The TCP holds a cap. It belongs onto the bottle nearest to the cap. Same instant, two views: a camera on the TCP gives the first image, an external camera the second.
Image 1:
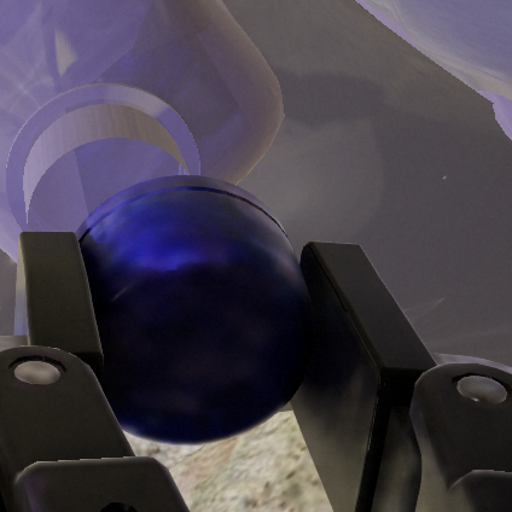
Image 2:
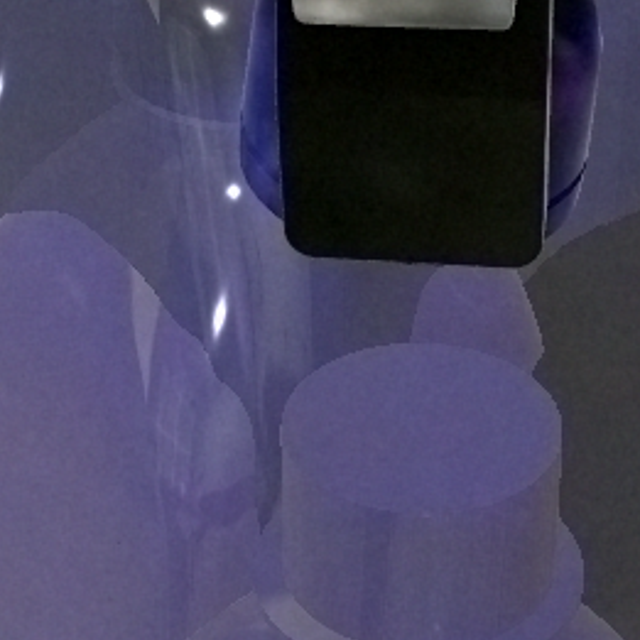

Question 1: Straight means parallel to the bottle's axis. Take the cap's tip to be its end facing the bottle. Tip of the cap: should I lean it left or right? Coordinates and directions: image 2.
Right.
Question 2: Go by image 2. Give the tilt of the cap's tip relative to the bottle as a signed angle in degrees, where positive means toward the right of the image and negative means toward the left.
-5°
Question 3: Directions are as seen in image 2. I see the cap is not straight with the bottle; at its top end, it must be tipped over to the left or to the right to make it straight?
It must be tipped to the left.
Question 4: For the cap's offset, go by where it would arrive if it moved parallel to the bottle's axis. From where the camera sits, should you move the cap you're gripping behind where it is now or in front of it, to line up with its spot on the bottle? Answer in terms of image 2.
In front
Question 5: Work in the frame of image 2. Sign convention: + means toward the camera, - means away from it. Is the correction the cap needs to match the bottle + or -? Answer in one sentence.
The correction is +.
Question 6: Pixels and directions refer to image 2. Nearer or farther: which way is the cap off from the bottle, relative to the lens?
Farther
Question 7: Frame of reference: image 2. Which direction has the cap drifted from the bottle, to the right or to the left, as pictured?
It has drifted to the left.
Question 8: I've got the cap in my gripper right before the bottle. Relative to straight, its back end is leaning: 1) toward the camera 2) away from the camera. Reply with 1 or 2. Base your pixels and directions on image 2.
1
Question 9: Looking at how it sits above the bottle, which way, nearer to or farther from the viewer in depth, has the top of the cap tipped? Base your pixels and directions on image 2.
Toward the viewer
